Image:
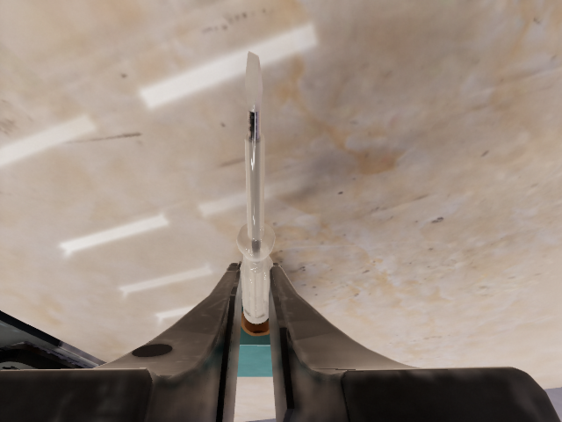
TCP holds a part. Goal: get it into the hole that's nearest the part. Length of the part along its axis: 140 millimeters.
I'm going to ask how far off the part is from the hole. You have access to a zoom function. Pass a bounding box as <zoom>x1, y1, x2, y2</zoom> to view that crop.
<zoom>190, 240, 290, 340</zoom>
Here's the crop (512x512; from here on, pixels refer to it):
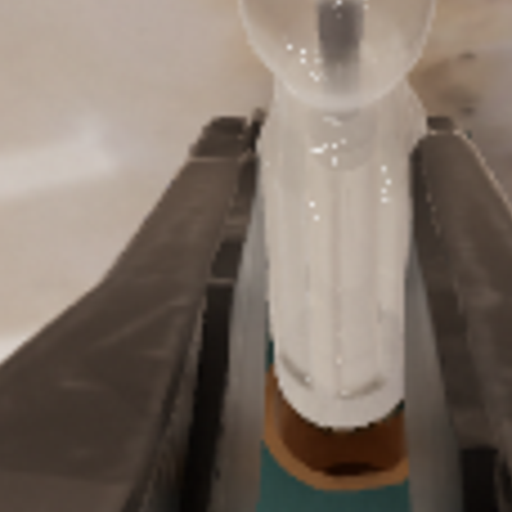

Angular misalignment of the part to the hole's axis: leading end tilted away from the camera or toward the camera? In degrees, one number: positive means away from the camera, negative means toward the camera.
5

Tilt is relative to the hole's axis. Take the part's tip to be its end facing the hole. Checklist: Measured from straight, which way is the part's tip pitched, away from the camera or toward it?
The tip is pitched 5° away from the camera.

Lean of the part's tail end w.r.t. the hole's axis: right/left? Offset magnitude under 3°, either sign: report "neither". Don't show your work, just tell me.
neither

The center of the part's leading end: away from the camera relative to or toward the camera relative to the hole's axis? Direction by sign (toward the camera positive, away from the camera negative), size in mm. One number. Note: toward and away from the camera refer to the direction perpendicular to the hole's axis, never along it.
-2.1

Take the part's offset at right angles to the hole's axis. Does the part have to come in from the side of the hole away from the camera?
Yes

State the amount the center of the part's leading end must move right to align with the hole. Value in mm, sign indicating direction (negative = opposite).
0.4
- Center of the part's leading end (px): (345, 383)
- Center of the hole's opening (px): (350, 406)
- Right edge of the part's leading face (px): (405, 379)
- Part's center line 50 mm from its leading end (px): (342, 147)
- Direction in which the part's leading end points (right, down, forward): [-0.05, 0.64, 0.77]
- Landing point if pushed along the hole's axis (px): (345, 388)
